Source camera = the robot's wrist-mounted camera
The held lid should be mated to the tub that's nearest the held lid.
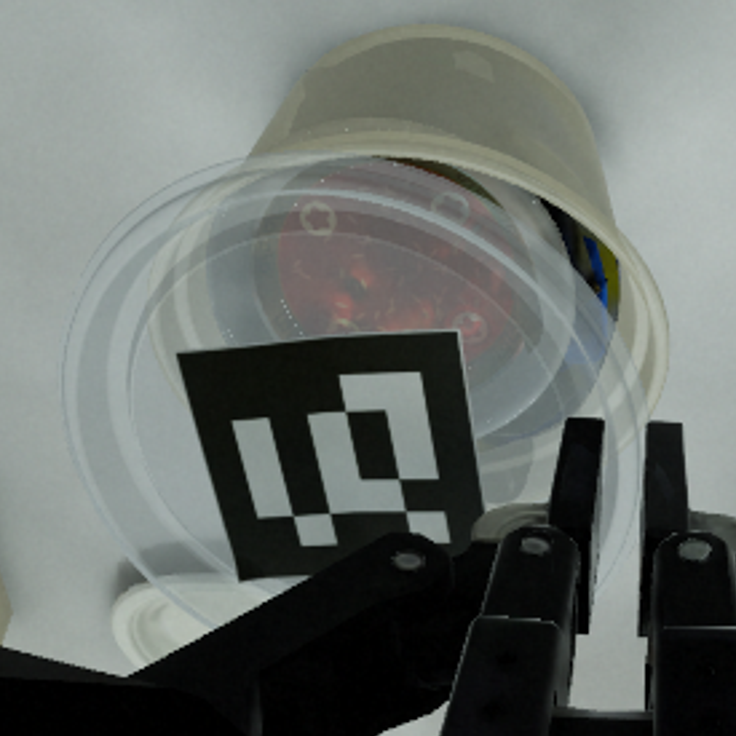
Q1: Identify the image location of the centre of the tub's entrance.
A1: [401, 364]
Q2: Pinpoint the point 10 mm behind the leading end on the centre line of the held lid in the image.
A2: [332, 464]
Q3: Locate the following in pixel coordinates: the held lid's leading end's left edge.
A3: [107, 370]
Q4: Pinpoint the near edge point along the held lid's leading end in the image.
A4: [398, 197]
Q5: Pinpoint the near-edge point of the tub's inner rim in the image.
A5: [443, 163]
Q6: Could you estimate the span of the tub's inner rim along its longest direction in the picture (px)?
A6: 501
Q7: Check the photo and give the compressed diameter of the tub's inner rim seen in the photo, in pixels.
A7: 346
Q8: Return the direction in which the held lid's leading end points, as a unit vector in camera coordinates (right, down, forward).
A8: [0.09, -0.39, 0.92]
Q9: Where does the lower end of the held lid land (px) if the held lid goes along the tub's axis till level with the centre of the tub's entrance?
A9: [361, 351]
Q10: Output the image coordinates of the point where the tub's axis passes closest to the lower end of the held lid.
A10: [388, 450]
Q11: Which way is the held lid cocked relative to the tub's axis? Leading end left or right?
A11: Right
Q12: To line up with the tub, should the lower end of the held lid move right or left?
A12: Right
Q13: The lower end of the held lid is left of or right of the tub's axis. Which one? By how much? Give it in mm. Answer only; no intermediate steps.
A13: 9.0 mm left
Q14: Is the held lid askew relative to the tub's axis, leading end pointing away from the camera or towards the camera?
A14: Away
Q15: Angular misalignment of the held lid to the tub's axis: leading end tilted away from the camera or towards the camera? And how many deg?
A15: 17.7° away
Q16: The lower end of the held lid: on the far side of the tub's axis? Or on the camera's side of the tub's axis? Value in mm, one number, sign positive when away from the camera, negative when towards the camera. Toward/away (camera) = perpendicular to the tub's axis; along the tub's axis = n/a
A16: -1.8
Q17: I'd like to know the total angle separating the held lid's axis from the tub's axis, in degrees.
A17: 19.2
